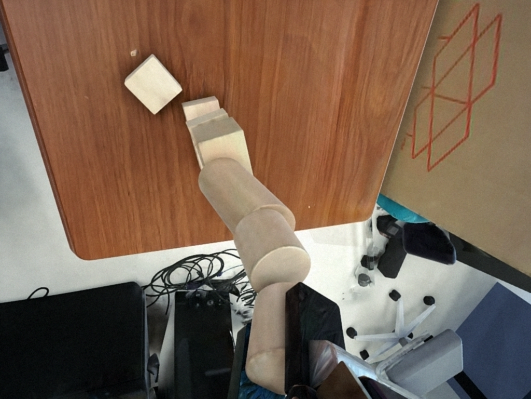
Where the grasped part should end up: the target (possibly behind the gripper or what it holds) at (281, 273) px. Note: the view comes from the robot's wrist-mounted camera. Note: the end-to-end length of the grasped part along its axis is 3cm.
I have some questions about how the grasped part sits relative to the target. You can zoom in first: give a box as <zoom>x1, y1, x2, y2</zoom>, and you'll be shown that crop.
<zoom>210, 210, 370, 370</zoom>
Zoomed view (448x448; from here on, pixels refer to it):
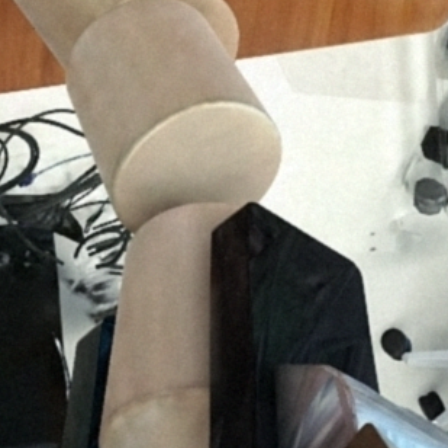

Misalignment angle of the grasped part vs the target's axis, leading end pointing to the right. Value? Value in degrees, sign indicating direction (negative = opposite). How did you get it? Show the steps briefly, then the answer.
Leading end at [217, 266]
10 mm back along its center line: [215, 322]
If it were straight, that would be at [243, 320]
The difference has a component of 26.1 px to the left
At about 6.96 px/mm, that's 26.1 / 6.96 = 3.8 mm
Its tail end leans asin(3.8 / 10) = 22° that way, so its leading end points to the right
Final answer: 22

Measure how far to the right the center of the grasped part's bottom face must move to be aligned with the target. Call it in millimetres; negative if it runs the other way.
3.6

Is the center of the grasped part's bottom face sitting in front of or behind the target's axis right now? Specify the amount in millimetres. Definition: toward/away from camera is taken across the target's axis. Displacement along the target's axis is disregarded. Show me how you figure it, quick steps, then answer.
Leading end at [217, 266], target at [200, 178]
Gap along the axis ≈ 8.0 mm
Pushed straight on, it lands at [198, 227]
Its miss has a component of 43.2 px away from the viewer
Scale that way ≈ 4.11 px/mm
Offset = 43.2 / 4.11 = 10.5 mm
Final answer: 10.5 mm behind

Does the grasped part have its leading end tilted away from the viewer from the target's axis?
Yes

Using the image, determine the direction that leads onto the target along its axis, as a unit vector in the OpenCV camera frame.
[-0.32, -0.51, 0.80]

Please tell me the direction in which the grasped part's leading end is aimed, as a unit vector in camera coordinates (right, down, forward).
[0.09, -0.53, 0.84]

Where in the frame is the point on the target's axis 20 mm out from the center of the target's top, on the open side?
[253, 281]
